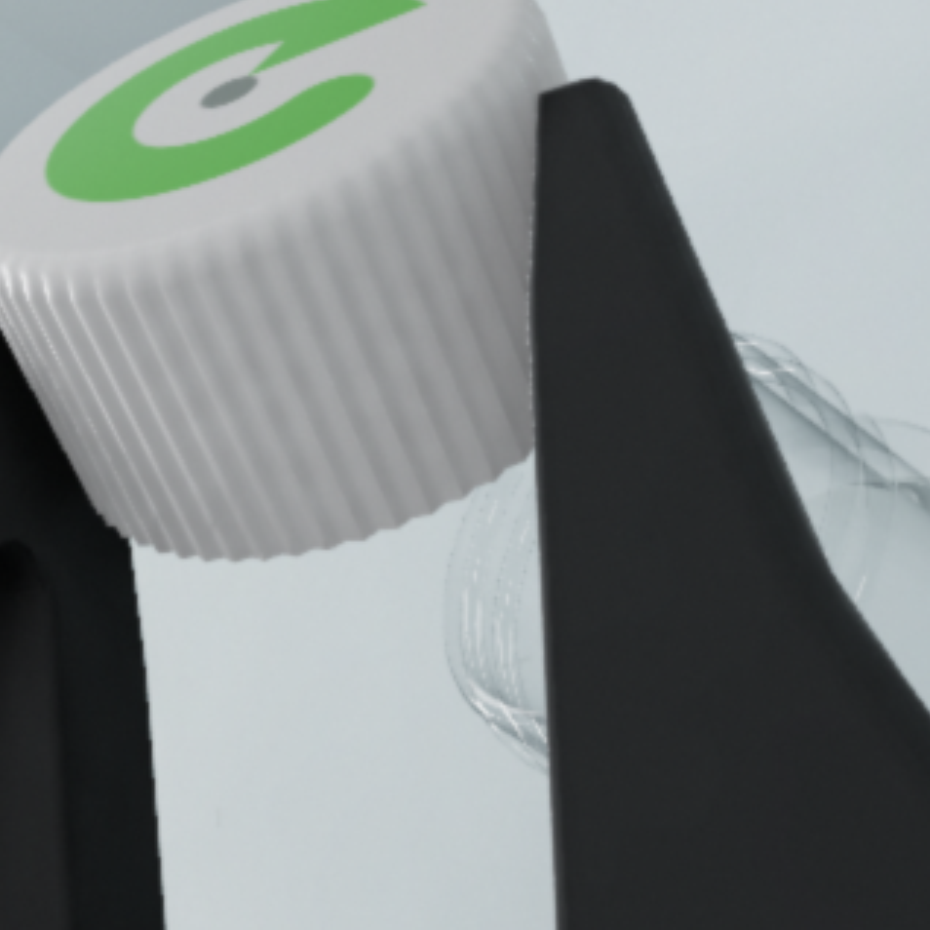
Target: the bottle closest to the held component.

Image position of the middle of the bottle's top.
[597, 518]
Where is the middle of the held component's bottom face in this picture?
[350, 364]
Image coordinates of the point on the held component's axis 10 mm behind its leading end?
[282, 209]
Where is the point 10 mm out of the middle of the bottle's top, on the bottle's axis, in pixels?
[476, 435]
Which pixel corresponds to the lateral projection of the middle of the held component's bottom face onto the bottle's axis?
[338, 341]
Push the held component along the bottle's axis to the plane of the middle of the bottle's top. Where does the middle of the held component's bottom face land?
[616, 544]
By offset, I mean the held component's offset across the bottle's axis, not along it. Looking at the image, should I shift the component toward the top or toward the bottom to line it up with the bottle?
Shift it toward the top of the image.
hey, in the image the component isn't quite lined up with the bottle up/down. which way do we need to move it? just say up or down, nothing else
up
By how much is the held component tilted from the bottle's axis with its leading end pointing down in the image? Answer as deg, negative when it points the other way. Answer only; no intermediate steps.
28
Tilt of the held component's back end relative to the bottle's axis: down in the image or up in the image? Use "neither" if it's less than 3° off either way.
Up
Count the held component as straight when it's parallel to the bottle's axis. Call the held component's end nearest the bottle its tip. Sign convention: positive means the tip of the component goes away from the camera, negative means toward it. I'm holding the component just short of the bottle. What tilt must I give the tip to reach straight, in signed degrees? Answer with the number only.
-8
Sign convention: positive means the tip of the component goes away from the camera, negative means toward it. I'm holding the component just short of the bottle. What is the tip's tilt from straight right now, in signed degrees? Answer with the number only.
8
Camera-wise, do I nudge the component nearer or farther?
farther
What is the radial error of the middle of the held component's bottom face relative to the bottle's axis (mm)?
3
